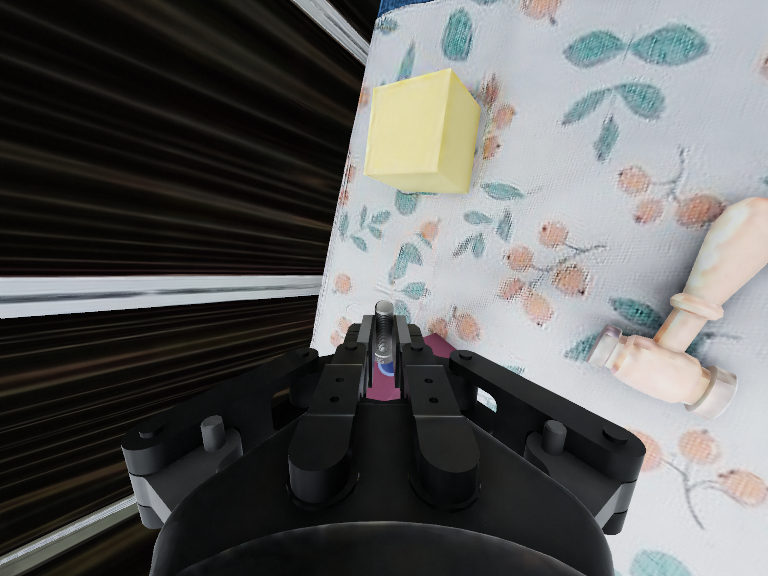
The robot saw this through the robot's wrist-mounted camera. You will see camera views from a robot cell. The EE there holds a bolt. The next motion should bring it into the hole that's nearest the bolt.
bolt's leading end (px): [383, 353]
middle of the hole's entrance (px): [392, 360]
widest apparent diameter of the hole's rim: 26 px
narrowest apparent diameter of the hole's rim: 23 px
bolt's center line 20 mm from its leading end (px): [384, 336]
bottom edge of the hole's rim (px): [392, 373]
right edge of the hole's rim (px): [404, 358]
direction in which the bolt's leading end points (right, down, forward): [0.00, 0.65, 0.76]
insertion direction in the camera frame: [0.39, 0.47, 0.79]
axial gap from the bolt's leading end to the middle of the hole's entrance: 16 mm
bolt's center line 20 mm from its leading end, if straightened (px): [370, 342]
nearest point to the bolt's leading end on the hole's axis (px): [383, 353]
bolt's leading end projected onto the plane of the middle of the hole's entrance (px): [393, 359]
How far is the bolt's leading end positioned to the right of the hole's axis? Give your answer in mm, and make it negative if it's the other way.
+1
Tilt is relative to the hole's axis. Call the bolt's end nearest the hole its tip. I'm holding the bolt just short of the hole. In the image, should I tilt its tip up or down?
Up
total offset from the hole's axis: 1 mm
